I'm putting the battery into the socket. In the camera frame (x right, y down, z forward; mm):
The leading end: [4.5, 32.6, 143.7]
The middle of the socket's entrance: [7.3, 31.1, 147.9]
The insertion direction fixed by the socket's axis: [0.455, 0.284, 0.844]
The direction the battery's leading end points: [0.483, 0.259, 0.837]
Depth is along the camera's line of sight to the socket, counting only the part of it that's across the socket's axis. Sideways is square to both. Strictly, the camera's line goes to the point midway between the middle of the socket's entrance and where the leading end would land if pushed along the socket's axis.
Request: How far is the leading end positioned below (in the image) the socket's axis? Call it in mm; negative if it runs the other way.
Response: +3
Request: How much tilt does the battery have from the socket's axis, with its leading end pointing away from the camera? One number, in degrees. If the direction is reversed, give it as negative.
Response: -1
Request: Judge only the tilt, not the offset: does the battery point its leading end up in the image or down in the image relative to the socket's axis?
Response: up
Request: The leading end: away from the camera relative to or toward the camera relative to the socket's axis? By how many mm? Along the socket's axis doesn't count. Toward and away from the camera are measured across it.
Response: 0 mm
